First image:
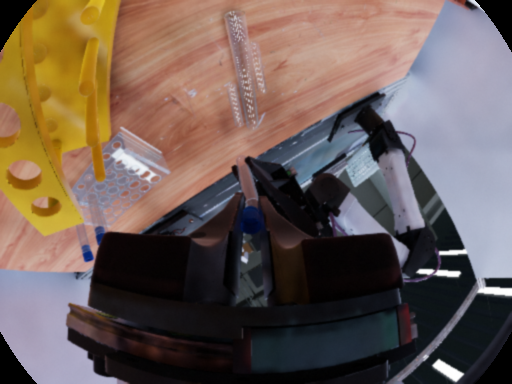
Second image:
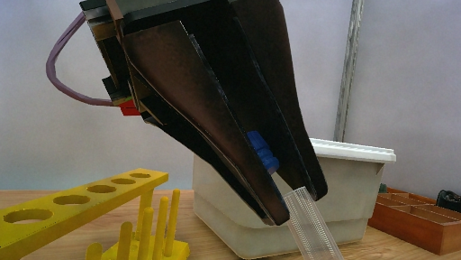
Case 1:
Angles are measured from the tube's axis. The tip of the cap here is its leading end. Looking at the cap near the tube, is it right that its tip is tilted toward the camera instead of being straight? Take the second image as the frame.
Yes
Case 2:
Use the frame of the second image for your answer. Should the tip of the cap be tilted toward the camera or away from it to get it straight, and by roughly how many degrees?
Away from the camera, 4.9°
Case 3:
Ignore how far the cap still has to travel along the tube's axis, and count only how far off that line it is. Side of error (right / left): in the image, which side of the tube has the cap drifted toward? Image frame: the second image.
Left
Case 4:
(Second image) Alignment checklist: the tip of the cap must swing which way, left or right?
left
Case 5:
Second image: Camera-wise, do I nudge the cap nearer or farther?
nearer
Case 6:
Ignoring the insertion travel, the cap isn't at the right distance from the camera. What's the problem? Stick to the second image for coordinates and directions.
It's too far from the camera.
